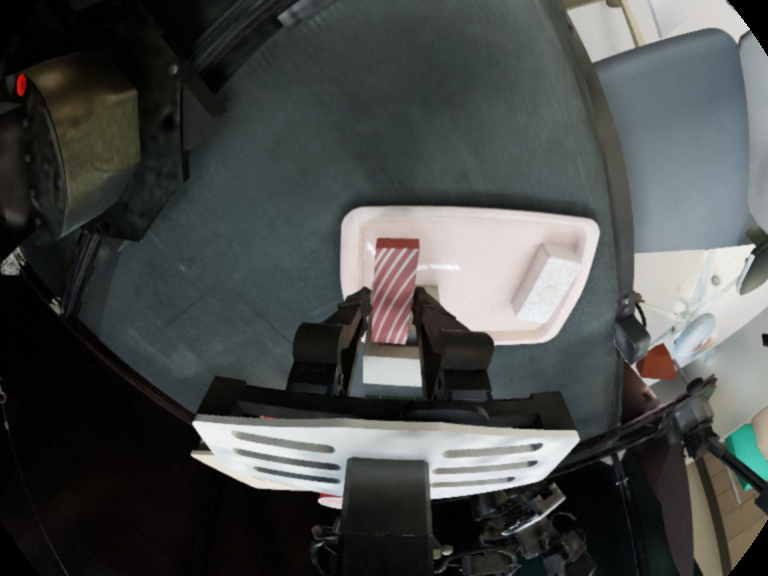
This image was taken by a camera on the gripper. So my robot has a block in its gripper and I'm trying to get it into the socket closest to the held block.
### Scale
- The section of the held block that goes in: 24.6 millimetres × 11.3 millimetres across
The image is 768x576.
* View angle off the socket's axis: 42°
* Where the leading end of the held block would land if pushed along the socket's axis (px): (388, 339)
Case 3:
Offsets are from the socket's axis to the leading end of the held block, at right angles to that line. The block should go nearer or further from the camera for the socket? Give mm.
Further, 2.5 mm.
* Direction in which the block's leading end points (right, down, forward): [-0.05, 0.80, 0.60]
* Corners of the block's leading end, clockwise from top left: (372, 330), (406, 333), (405, 344), (371, 341)
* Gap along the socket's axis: 2.2 mm
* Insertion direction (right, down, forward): [-0.05, 0.77, 0.63]
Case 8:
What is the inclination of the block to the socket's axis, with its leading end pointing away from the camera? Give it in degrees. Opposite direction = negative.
-2
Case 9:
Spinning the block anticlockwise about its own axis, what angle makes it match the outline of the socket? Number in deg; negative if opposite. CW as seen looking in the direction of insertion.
1
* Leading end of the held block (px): (388, 337)
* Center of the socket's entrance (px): (402, 338)
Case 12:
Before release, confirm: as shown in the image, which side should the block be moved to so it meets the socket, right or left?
Right
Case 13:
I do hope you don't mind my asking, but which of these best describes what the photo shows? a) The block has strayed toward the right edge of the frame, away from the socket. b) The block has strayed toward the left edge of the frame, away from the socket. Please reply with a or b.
b
